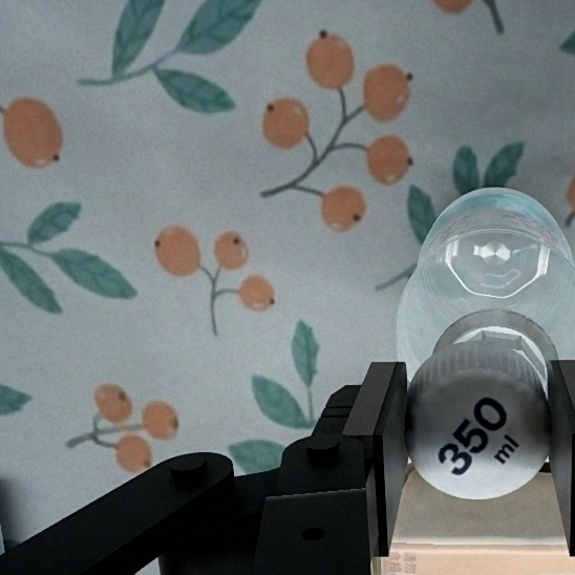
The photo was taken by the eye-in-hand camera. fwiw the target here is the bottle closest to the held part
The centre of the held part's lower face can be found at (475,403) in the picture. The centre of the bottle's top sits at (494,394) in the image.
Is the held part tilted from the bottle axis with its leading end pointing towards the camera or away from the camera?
towards
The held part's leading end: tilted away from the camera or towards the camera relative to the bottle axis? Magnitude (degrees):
4° towards
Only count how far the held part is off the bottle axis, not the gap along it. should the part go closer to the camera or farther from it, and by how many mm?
farther from the camera, 3 mm
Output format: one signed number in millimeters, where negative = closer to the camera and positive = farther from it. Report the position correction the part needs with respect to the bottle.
3
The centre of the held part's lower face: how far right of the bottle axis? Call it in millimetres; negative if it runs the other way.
-4
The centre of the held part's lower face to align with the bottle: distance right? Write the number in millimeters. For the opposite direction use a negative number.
4
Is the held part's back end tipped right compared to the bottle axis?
yes
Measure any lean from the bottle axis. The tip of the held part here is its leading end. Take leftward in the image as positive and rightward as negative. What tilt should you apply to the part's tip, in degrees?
-5°
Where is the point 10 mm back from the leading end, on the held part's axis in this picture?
(478,427)
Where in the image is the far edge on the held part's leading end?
(473,464)
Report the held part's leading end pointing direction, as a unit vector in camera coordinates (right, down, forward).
[-0.02, -0.32, 0.95]
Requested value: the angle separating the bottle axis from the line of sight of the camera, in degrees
22
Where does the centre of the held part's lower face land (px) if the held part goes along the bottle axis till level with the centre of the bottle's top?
(477,381)
